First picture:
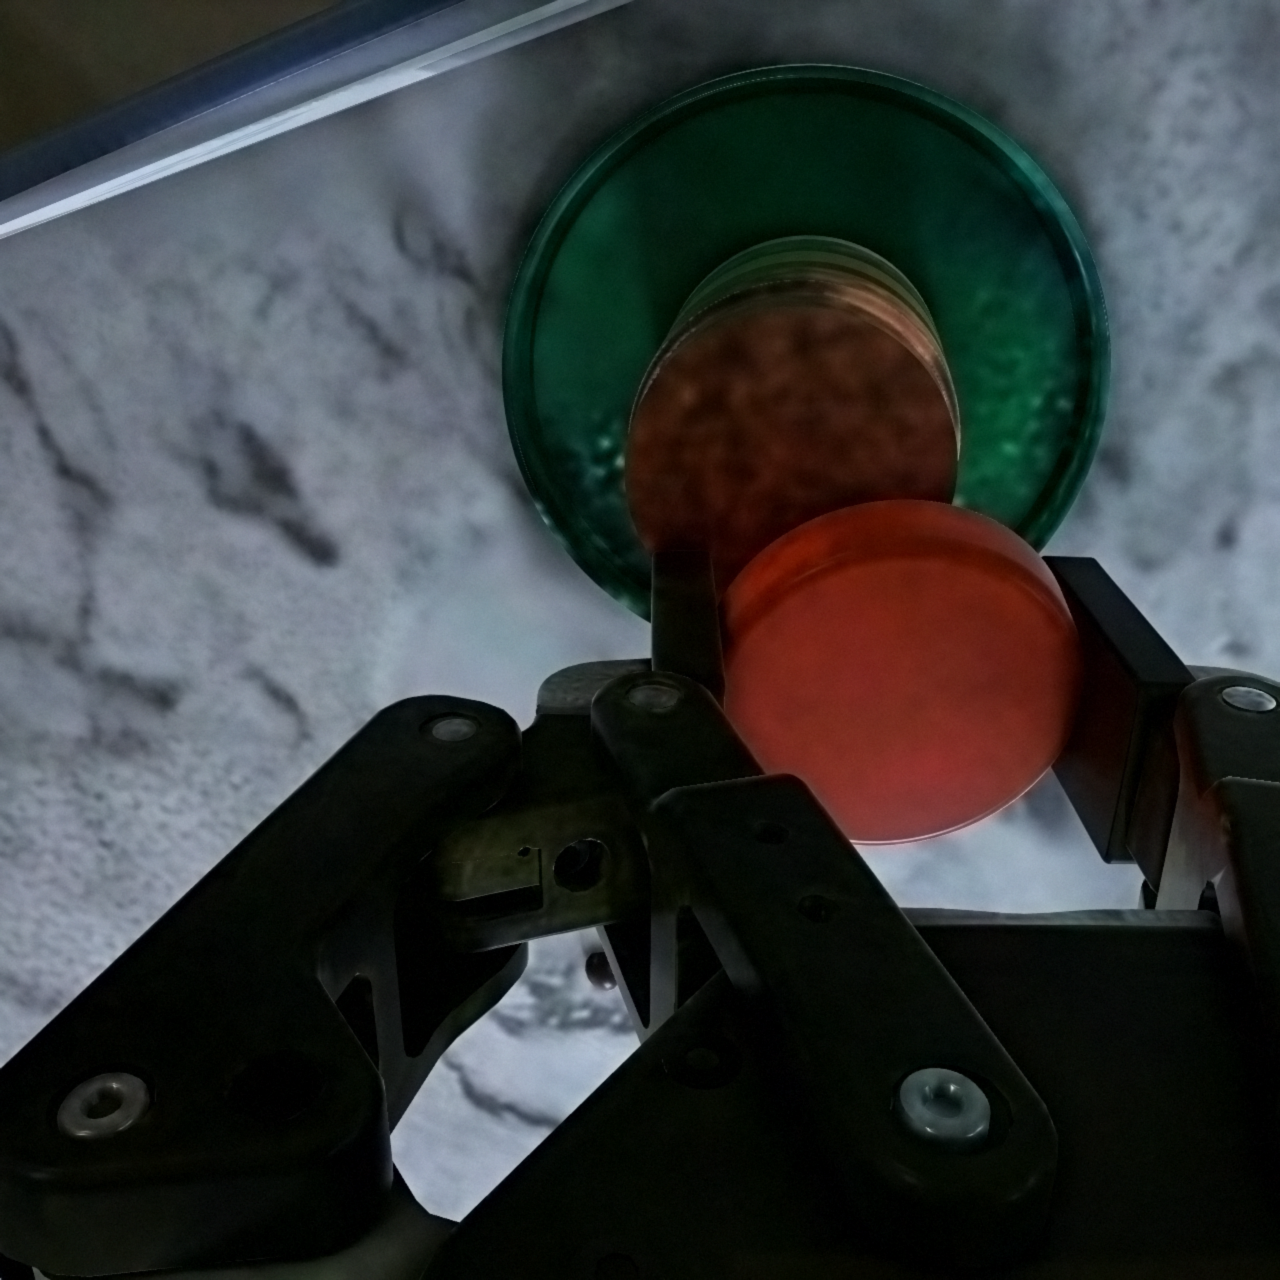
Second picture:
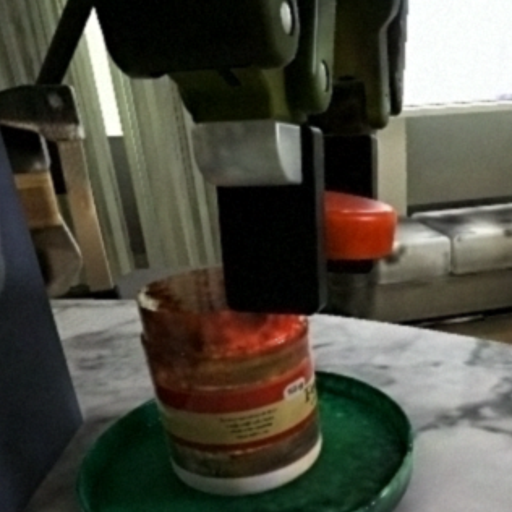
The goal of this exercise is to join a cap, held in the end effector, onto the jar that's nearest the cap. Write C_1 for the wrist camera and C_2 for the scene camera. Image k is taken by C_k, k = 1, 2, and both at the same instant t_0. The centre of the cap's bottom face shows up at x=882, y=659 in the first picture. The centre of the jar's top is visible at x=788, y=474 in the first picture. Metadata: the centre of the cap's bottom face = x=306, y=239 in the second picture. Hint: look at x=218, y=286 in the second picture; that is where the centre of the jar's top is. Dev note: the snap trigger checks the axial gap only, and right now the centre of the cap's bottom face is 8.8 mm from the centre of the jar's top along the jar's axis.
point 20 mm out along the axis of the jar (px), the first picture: x=787, y=534
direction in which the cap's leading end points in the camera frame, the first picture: [0.01, -0.56, 0.83]
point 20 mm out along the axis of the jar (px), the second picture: x=205, y=203
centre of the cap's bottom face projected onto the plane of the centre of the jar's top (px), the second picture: x=309, y=273
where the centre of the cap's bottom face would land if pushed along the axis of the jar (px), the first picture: x=878, y=628
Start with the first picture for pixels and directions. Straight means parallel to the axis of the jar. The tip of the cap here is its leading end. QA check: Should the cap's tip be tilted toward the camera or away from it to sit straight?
The tip should be tilted 9° away from the camera.
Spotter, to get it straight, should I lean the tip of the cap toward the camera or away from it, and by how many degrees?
Away from the camera, 9°
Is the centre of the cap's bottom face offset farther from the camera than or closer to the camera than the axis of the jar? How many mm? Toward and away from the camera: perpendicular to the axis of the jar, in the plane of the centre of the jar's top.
farther, 21.1 mm
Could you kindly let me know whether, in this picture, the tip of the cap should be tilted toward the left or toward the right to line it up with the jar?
The tip should be tilted toward the right.
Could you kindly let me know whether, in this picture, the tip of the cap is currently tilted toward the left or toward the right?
The tip is tilted toward the left.
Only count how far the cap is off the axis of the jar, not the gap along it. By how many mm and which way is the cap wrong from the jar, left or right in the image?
9.4 mm right
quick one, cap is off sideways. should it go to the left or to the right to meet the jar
to the left
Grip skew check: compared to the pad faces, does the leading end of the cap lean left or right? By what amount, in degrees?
right, 1°
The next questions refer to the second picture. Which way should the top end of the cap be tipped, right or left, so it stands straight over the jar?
It should be tipped left.
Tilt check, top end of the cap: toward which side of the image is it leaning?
Right
